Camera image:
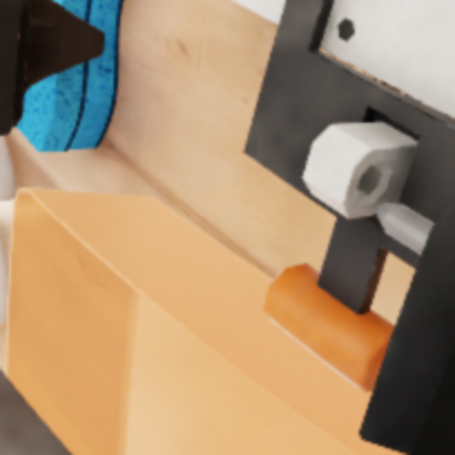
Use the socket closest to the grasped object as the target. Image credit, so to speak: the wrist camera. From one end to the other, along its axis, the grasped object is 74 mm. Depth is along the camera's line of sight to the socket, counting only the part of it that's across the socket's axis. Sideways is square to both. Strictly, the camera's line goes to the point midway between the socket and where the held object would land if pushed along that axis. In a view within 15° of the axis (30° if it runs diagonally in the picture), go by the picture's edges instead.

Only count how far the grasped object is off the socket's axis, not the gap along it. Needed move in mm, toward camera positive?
-2 mm

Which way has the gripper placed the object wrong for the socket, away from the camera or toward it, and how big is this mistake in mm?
Toward the camera, 2 mm.

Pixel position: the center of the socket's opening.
[373, 182]

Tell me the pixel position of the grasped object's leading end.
[379, 209]

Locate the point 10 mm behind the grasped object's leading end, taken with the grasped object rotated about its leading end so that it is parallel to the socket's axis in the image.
[417, 232]

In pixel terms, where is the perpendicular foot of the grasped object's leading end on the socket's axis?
[393, 195]

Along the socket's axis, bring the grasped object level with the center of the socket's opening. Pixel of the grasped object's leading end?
[359, 196]

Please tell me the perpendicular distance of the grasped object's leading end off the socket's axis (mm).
4 mm
